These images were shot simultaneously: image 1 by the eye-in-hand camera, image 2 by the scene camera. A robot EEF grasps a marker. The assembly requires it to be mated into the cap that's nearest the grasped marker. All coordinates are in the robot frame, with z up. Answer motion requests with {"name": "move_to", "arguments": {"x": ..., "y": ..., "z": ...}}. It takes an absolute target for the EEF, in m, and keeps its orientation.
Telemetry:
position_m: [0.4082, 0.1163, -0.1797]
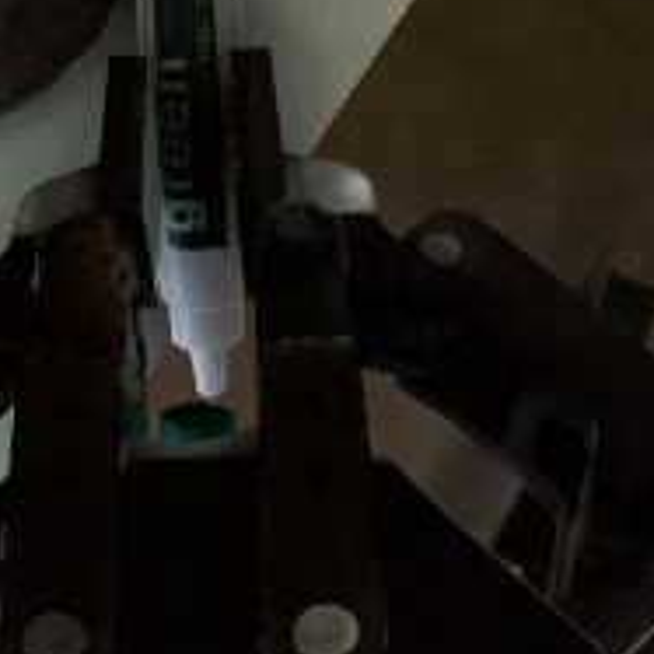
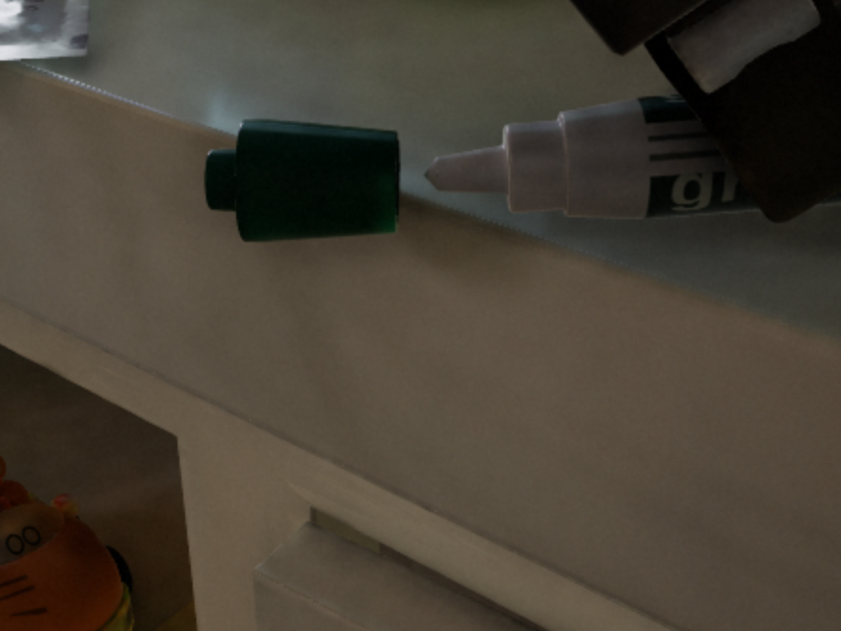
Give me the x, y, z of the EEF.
[0.4082, 0.1163, -0.1797]
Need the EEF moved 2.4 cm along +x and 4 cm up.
{"name": "move_to", "arguments": {"x": 0.4322, "y": 0.1163, "z": -0.1397}}
